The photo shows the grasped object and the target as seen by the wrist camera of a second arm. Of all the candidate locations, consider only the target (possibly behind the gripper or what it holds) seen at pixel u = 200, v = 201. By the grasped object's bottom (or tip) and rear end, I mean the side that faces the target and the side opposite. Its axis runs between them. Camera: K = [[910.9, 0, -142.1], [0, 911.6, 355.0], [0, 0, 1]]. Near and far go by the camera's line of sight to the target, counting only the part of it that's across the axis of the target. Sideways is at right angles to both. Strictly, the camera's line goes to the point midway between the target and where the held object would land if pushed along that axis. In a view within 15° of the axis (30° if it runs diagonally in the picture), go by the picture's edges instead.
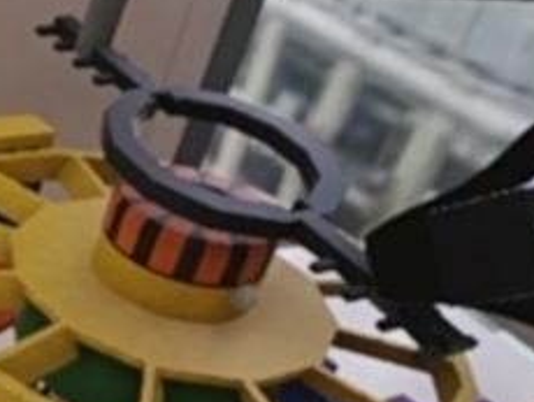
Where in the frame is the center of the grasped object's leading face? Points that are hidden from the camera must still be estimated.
(215, 166)

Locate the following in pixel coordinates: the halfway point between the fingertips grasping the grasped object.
(392, 268)

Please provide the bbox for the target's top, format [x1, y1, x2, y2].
[119, 164, 283, 244]

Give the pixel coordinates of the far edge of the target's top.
(212, 172)

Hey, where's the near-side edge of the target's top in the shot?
(187, 234)

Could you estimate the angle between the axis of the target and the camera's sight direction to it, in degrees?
67

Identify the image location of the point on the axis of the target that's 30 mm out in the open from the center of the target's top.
(230, 126)

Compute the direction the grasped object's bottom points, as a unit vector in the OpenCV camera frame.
[-0.15, 0.71, 0.69]

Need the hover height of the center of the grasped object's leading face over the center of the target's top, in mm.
15

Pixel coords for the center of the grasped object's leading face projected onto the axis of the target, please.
(214, 165)

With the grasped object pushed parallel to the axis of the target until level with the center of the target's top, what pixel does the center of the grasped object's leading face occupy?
(201, 202)

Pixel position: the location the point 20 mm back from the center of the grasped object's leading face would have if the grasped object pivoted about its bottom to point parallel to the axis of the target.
(235, 114)

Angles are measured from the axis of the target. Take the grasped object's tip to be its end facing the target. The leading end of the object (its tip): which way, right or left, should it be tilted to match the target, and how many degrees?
Right, 4°

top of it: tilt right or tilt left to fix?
left

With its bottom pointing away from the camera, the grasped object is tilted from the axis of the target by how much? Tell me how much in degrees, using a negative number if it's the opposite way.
6

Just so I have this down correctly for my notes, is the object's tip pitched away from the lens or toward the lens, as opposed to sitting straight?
Away
